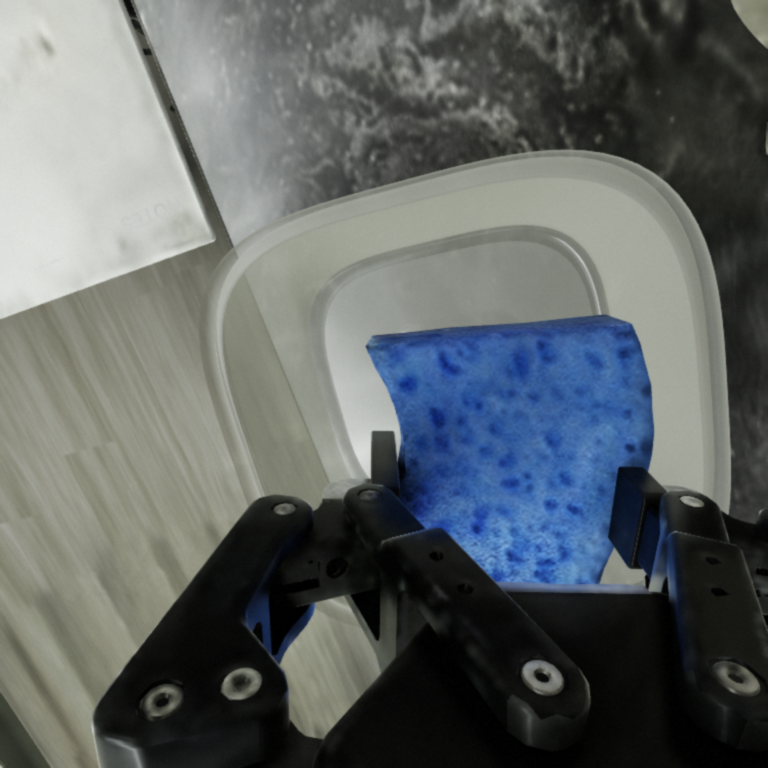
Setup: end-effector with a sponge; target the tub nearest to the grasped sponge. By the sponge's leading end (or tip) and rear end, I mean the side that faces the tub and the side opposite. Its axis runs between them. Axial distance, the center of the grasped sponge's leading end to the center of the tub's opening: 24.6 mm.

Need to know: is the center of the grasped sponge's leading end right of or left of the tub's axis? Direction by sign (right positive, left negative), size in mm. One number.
15.2

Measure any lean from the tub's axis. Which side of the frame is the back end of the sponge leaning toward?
Right

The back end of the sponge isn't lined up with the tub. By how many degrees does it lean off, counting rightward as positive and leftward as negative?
+10°

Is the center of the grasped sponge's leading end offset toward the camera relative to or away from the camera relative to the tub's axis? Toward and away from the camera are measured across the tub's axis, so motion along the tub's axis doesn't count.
Away

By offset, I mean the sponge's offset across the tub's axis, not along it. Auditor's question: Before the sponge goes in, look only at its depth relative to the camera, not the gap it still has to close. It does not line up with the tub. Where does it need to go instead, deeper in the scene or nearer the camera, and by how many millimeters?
Nearer the camera, 10.3 mm

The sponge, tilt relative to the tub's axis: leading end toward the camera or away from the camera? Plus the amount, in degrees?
4 deg away

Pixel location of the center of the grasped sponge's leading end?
(490, 500)

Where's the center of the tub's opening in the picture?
(451, 434)

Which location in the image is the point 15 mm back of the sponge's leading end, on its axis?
(498, 525)

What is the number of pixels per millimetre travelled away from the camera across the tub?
2.5

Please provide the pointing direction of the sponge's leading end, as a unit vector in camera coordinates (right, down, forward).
[0.02, -0.27, 0.96]

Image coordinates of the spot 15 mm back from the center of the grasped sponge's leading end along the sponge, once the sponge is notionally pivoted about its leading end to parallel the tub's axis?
(489, 527)

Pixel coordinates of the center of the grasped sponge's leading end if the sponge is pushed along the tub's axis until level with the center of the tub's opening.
(491, 464)

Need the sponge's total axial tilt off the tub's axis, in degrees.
11
